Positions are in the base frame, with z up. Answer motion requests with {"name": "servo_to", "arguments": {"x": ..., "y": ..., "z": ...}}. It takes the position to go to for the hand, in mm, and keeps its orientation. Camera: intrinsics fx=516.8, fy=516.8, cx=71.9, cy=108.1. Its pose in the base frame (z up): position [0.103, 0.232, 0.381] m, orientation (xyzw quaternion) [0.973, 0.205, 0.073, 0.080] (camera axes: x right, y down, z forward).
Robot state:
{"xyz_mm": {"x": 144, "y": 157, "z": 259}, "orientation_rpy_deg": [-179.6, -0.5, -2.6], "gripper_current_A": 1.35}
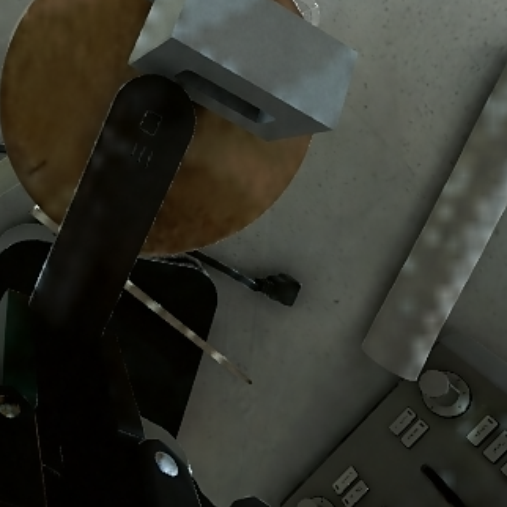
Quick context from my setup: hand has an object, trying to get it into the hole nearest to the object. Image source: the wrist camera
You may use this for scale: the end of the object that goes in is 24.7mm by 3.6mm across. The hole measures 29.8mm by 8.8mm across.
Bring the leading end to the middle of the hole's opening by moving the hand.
{"name": "servo_to", "arguments": {"x": 159, "y": 159, "z": 264}}
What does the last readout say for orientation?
[-179.6, -0.5, -2.6]
